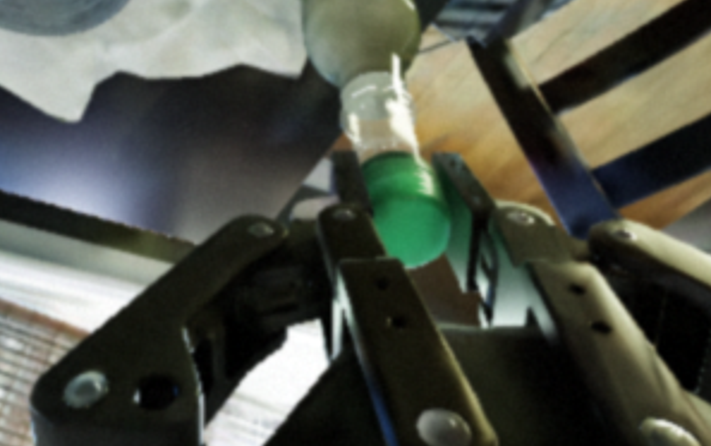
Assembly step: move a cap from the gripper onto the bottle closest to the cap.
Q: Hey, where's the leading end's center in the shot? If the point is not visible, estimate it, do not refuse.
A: (393, 186)
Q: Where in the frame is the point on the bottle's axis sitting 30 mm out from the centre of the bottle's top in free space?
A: (405, 244)
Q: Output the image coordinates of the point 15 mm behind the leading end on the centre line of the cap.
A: (401, 219)
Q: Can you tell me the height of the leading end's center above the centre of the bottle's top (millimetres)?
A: 10.1
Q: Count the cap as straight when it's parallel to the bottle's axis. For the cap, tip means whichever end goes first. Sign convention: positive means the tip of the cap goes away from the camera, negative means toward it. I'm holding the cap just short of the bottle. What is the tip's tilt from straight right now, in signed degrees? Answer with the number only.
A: 14
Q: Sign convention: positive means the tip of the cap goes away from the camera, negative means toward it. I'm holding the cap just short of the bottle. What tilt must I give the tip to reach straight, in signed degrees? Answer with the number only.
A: -14
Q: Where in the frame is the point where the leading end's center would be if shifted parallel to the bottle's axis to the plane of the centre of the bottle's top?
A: (387, 160)
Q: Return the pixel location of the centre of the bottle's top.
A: (387, 160)
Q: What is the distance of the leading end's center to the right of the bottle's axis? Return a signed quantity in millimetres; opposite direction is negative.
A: +0.1
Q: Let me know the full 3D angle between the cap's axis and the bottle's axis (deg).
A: 14
